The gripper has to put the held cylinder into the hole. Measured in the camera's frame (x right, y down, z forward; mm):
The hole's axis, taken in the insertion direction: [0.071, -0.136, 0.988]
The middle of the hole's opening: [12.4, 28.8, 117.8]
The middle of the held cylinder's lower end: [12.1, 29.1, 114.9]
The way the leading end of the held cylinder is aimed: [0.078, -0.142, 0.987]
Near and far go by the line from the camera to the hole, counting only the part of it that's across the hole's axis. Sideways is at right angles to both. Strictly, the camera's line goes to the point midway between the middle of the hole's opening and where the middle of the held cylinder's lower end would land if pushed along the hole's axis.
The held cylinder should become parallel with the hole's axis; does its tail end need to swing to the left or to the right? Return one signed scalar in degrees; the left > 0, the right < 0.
0

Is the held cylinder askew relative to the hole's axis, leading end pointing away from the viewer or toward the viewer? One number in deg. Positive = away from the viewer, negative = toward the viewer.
0

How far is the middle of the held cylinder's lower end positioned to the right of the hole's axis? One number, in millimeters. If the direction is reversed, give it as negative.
0
